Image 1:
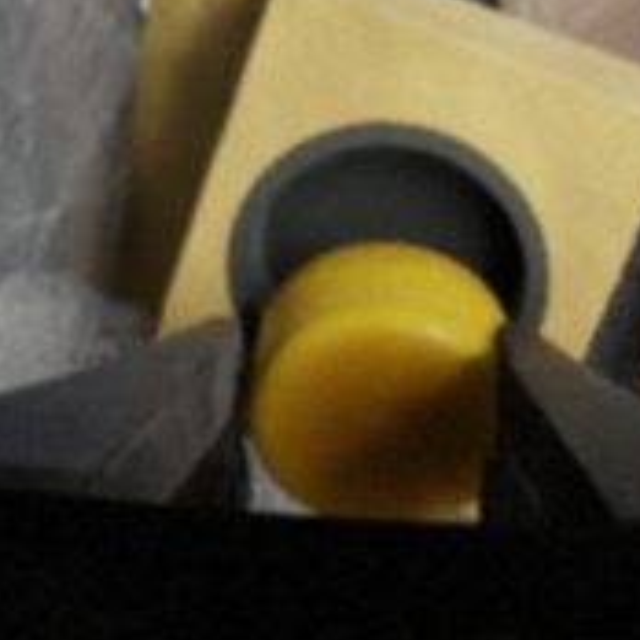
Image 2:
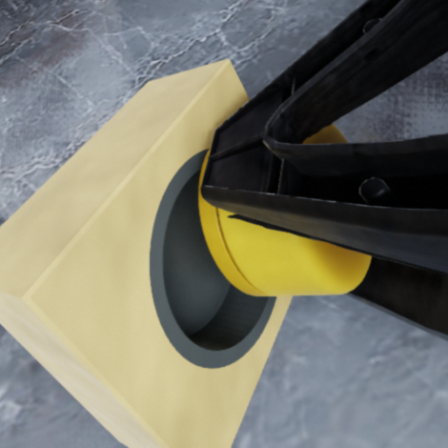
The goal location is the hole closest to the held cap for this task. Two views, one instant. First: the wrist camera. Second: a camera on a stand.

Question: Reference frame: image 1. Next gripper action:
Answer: Swing the held cap's tail end 6° left and 6° closer to the camera, pivoting on its leading end. Shift the held cap 1.9 mm left and 8.3 mm closer to the camera. Then push it straight in.
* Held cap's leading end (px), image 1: [384, 353]
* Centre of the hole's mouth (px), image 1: [386, 278]
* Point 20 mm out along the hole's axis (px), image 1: [368, 347]
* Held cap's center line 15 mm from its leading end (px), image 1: [382, 424]
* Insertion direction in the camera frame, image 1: [0.05, -0.20, 0.98]
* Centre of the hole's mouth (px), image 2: [227, 252]
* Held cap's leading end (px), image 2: [251, 210]
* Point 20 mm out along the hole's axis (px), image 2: [333, 263]
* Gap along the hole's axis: 3.1 mm
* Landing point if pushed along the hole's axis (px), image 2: [238, 210]
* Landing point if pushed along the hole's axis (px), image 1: [387, 343]
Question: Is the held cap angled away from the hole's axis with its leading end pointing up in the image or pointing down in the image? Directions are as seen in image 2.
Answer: Down
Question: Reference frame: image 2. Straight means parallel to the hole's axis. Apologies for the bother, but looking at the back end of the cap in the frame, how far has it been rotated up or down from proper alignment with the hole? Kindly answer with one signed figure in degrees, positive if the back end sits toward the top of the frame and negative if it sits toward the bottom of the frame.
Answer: +8°
